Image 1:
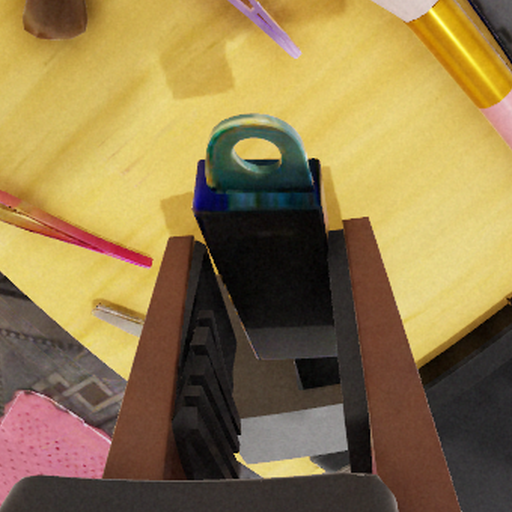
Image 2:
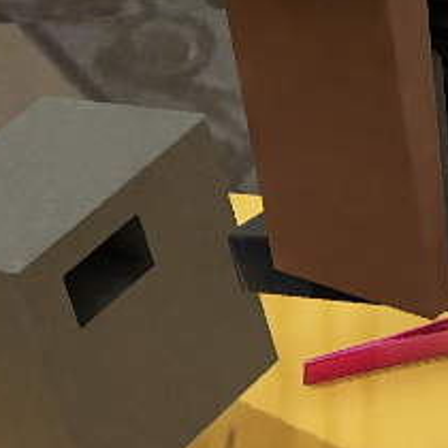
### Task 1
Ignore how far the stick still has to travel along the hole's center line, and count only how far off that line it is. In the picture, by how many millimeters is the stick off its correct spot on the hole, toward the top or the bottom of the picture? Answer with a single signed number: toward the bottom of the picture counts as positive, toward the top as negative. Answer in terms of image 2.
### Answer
-9.0 mm
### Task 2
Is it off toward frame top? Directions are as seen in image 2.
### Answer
Yes
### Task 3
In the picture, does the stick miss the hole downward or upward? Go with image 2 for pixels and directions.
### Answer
It misses upward in the picture.
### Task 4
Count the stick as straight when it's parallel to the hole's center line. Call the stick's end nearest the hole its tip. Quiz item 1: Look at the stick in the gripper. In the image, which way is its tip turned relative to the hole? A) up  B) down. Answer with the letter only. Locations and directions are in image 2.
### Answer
B
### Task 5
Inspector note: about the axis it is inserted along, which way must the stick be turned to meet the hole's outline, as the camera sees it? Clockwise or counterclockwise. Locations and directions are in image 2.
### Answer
counterclockwise
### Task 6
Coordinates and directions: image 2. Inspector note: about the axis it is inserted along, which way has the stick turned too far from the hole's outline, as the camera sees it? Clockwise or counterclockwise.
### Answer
clockwise
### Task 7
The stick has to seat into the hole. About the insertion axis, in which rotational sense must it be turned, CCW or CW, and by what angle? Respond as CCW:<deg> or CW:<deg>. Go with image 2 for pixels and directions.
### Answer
CCW:7
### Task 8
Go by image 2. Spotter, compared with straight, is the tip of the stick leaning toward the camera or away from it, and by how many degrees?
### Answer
Away from the camera, 4°
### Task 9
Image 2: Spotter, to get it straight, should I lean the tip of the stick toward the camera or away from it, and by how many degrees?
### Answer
Toward the camera, 4°
